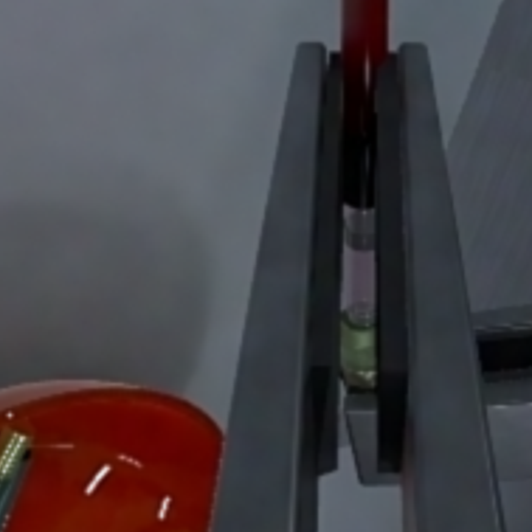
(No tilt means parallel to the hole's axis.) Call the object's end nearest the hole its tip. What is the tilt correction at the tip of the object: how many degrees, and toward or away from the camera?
2° toward the camera

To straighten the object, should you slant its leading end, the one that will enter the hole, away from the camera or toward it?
toward

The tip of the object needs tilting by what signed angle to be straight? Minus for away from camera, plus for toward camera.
+2°

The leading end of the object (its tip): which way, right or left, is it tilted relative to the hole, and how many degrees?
Left, 5°

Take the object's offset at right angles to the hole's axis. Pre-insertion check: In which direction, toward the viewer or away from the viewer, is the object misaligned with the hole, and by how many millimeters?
Toward the viewer, 2.3 mm

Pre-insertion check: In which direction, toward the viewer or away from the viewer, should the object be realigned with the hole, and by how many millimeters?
Away from the viewer, 2.3 mm
